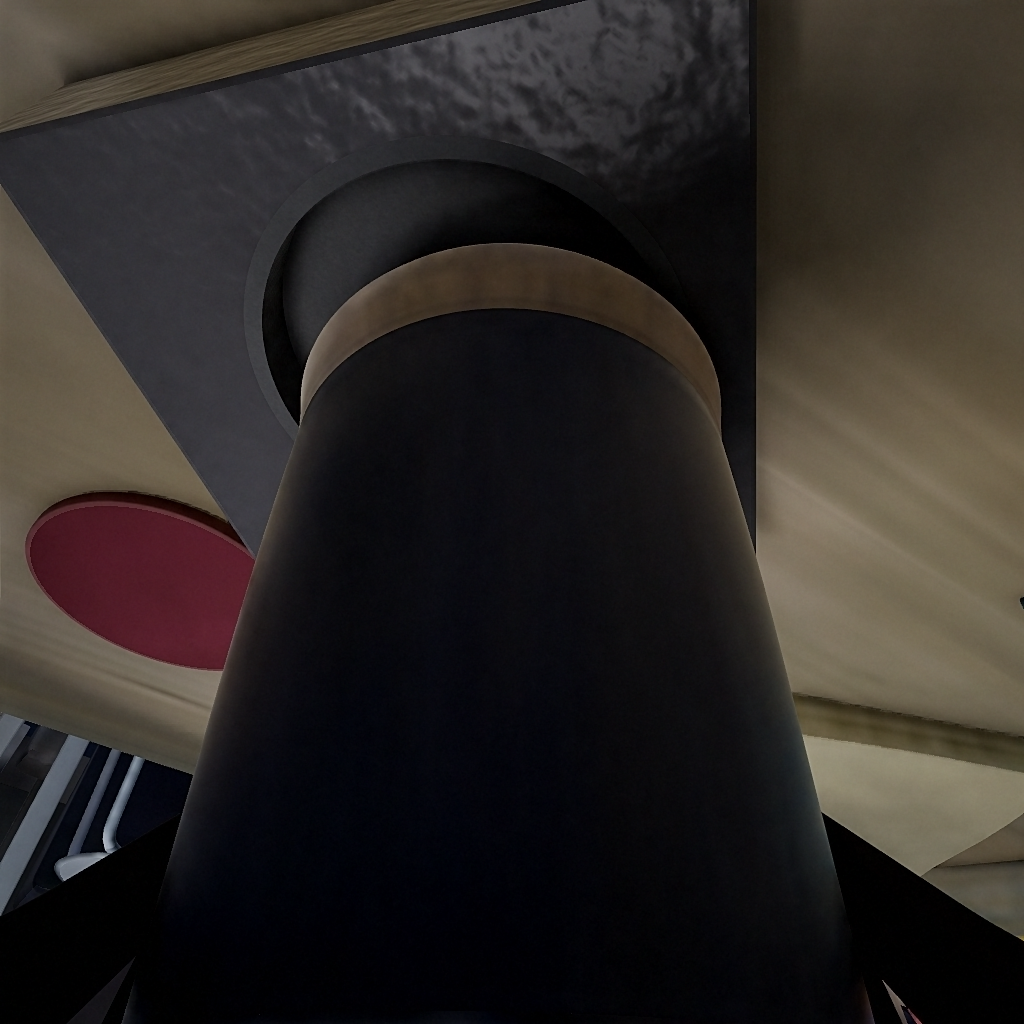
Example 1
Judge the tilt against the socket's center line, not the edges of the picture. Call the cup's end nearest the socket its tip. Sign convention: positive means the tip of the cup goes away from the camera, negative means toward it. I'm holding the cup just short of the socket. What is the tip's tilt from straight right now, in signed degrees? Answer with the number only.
-3
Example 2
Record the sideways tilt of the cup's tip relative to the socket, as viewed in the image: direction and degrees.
Left, 5°
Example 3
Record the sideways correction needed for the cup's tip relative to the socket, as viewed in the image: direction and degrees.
Right, 5°
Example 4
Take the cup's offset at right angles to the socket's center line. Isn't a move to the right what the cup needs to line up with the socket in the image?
No
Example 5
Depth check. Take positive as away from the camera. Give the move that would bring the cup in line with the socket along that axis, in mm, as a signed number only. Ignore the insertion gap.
-4.9
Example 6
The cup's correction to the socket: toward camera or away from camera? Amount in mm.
Toward camera, 4.9 mm.
